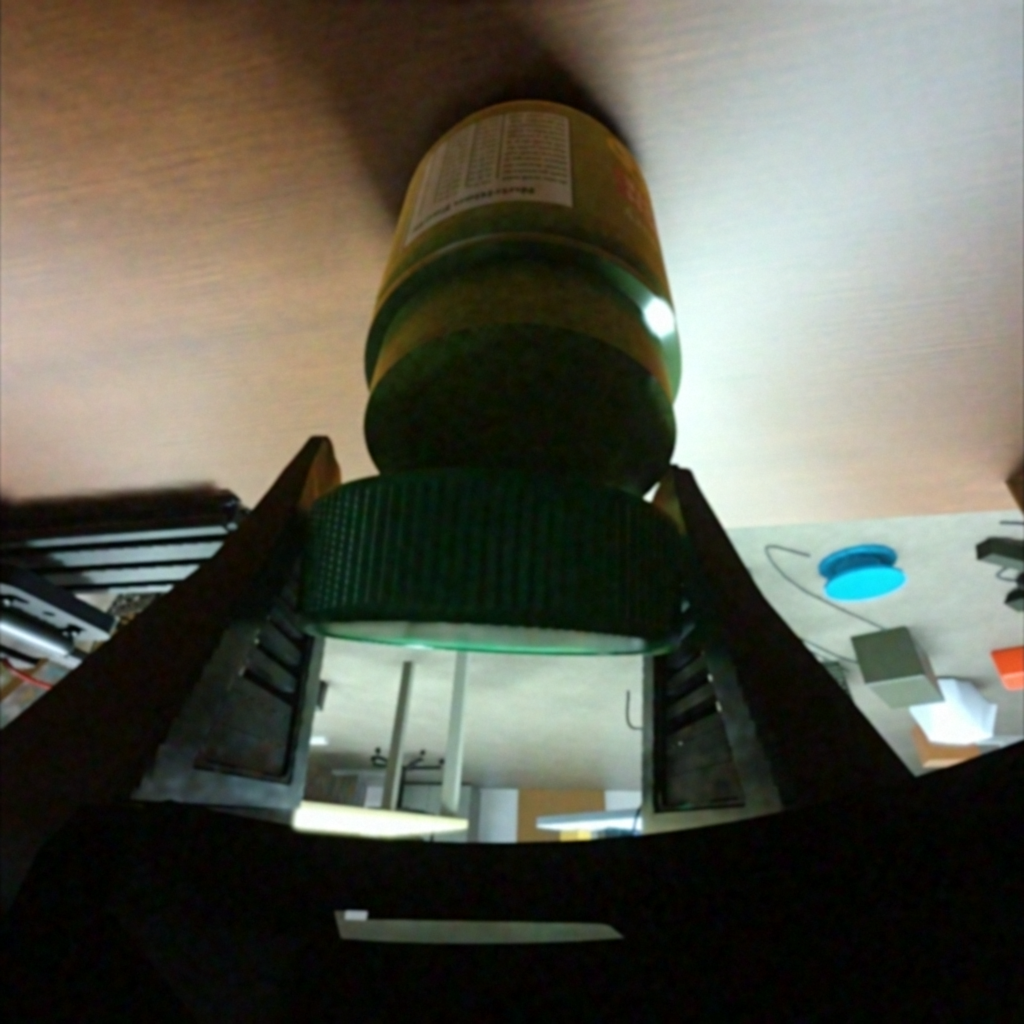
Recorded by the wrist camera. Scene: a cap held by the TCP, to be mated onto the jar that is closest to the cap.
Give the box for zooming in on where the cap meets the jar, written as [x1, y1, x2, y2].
[160, 130, 770, 740]
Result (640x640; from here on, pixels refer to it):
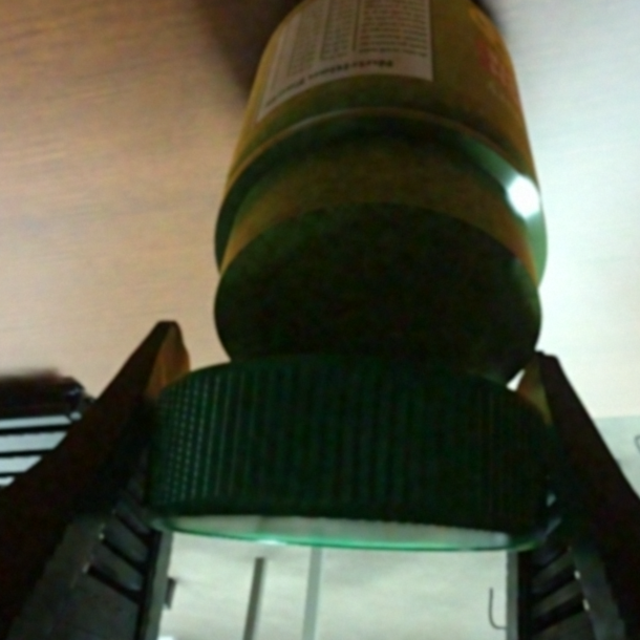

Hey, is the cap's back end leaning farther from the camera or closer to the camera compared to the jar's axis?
Farther

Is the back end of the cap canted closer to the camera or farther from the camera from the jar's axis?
Farther

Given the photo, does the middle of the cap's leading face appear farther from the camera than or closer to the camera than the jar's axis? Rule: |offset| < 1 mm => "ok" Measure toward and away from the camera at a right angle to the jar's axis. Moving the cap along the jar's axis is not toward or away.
Farther

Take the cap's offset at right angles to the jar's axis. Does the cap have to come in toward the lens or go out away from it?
in

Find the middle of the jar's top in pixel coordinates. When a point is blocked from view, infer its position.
(377, 340)

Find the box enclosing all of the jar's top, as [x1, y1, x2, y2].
[213, 204, 544, 426]

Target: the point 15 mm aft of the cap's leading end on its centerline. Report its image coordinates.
(347, 508)

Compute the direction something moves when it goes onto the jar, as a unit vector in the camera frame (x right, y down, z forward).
[0.04, -0.82, 0.57]

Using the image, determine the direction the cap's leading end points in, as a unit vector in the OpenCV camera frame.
[0.05, -0.95, 0.30]

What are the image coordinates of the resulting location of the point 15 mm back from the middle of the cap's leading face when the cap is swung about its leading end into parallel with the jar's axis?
(347, 501)
